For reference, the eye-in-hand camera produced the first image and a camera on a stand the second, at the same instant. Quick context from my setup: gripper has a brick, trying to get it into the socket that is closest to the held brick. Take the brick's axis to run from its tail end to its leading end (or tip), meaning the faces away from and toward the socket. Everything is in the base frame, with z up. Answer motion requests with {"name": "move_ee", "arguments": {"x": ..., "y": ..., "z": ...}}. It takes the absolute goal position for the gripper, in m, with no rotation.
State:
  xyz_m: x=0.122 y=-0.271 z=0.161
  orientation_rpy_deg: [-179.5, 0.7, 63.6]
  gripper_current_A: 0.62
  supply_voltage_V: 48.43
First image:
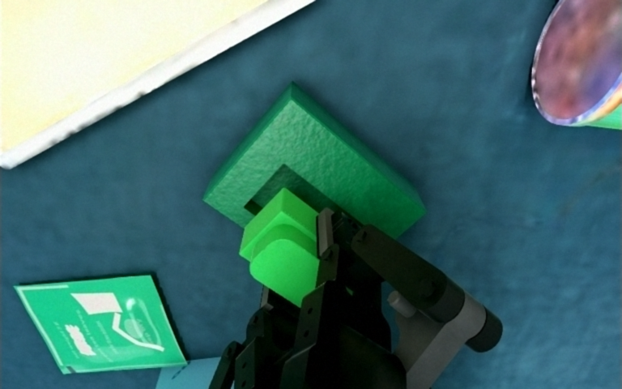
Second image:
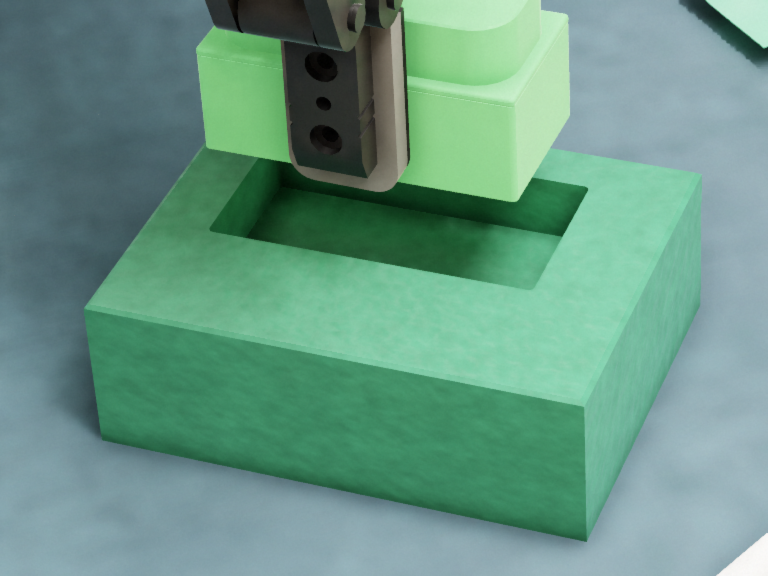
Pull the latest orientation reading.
[-179.5, 0.7, 63.6]

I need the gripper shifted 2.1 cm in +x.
{"name": "move_ee", "arguments": {"x": 0.143, "y": -0.271, "z": 0.161}}
